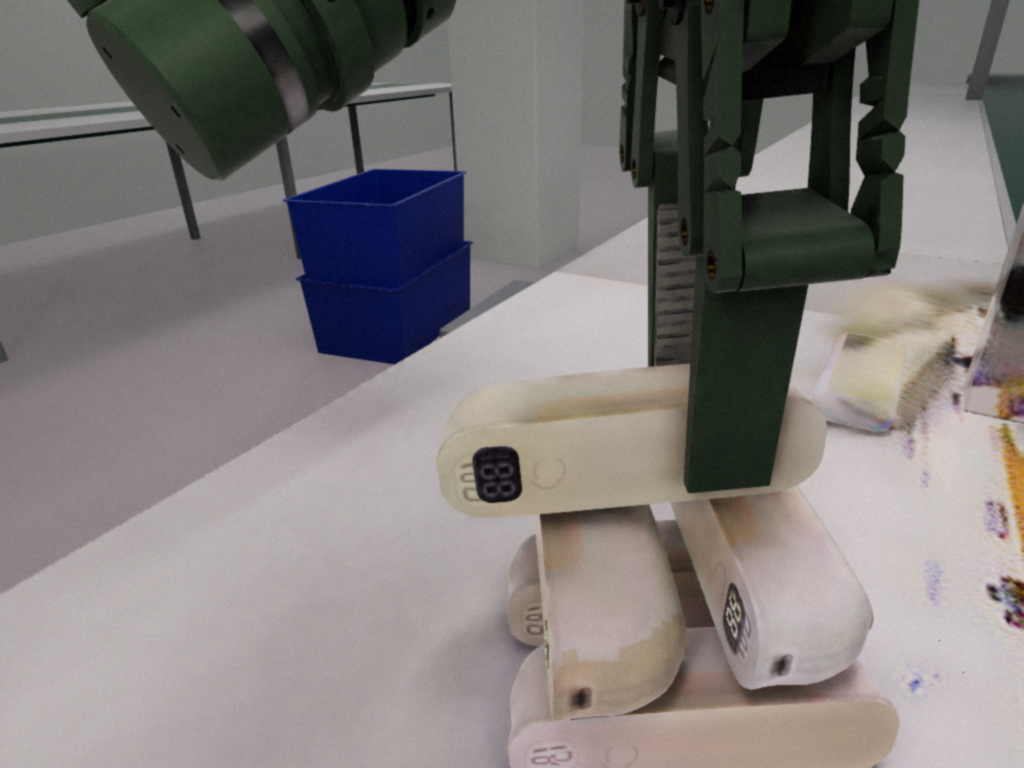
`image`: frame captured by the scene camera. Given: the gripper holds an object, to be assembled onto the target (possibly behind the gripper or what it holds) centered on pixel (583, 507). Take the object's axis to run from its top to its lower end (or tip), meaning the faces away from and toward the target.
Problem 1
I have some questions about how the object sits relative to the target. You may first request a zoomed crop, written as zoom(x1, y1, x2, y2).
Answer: zoom(420, 258, 930, 768)
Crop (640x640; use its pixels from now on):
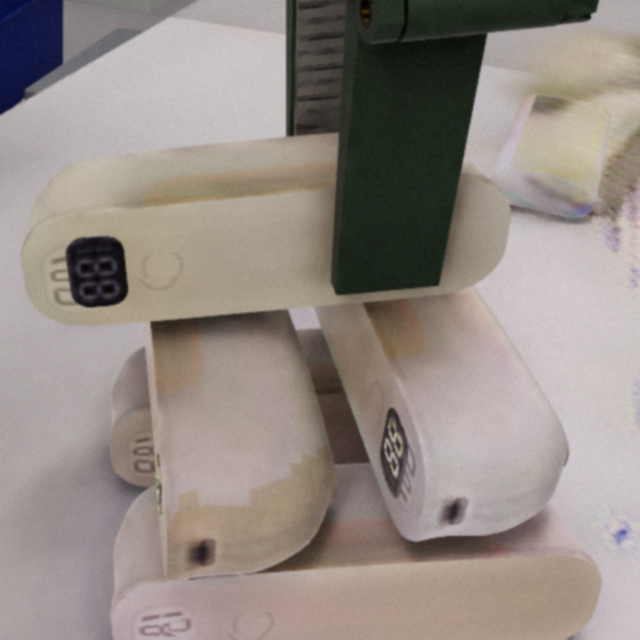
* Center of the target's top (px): (204, 312)
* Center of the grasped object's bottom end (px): (253, 278)
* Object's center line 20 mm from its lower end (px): (252, 211)
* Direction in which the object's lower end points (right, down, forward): [0.09, 0.88, 0.46]
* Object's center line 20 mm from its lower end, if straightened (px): (258, 211)
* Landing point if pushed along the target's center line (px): (252, 301)
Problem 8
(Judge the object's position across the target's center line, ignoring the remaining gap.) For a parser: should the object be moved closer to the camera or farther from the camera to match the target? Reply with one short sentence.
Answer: It should be moved closer to the camera.
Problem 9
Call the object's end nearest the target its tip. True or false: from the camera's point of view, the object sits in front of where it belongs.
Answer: False
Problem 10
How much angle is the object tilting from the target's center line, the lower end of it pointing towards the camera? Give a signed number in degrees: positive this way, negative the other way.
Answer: -1
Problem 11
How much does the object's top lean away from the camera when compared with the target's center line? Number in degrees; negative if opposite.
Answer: -1
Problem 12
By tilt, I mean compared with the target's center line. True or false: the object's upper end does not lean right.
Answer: true
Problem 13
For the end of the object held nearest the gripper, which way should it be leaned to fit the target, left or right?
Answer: right
